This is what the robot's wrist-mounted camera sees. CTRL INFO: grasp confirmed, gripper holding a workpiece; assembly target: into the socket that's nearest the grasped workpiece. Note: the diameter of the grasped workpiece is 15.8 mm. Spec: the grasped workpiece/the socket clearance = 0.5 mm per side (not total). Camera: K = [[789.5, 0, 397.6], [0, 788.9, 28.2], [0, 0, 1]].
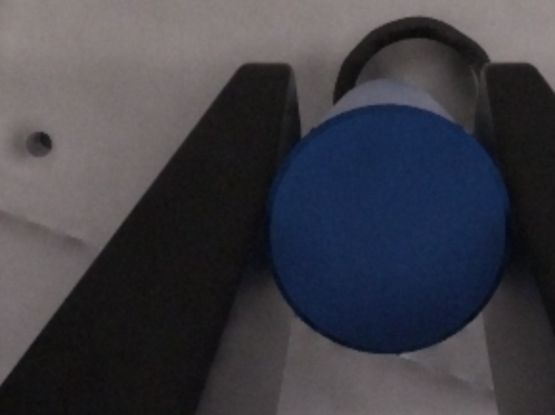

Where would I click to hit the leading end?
[386, 141]
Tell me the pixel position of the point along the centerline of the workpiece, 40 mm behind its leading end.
[387, 201]
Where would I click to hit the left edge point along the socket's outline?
[352, 103]
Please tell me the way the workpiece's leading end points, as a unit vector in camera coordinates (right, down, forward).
[-0.02, 0.03, 1.00]
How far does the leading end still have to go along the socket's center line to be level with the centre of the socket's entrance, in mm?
Unclear when looking along the axis: probably 2 to 14 mm. A look from the side would help.
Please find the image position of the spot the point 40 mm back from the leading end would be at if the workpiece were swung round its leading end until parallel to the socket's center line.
[388, 266]
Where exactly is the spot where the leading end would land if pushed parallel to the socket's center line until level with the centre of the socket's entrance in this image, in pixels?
[386, 134]
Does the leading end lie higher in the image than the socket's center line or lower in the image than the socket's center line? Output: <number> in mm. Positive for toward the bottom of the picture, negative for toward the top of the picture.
4
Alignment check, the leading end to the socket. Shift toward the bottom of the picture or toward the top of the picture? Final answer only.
up
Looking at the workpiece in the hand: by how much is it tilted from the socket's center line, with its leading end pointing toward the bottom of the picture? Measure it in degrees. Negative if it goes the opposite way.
7
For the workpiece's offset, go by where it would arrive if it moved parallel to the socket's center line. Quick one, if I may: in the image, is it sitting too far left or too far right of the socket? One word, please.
left
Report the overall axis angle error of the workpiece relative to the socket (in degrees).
7°
